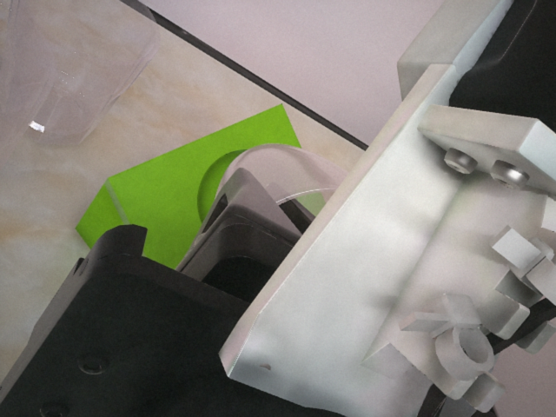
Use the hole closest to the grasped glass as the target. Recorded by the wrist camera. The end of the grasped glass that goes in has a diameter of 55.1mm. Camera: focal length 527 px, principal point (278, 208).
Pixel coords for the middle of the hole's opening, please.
(249, 201)

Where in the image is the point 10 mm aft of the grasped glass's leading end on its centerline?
(272, 197)

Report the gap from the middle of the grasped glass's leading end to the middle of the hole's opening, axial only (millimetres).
31.0 mm

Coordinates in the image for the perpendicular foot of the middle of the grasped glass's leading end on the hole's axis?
(268, 198)

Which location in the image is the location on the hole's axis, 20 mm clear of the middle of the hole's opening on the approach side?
(261, 200)

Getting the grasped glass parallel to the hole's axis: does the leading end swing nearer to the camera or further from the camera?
Nearer

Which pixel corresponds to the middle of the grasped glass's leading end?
(268, 189)

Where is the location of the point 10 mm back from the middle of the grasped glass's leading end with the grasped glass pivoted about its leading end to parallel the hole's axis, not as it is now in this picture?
(275, 187)

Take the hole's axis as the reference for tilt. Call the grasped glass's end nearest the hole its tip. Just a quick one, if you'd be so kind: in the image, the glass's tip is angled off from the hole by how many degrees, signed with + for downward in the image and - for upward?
-26°

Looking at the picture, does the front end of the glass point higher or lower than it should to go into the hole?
higher

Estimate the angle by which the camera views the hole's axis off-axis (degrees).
18°

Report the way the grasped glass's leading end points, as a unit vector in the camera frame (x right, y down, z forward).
[-0.23, -0.43, 0.87]

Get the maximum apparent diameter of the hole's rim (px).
106 px

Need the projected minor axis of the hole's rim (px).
100 px

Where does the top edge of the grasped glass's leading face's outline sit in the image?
(263, 143)

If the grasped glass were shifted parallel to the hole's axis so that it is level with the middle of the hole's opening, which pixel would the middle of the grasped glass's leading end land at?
(248, 193)

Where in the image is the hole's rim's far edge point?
(296, 193)

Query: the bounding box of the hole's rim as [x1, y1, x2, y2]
[197, 149, 297, 254]
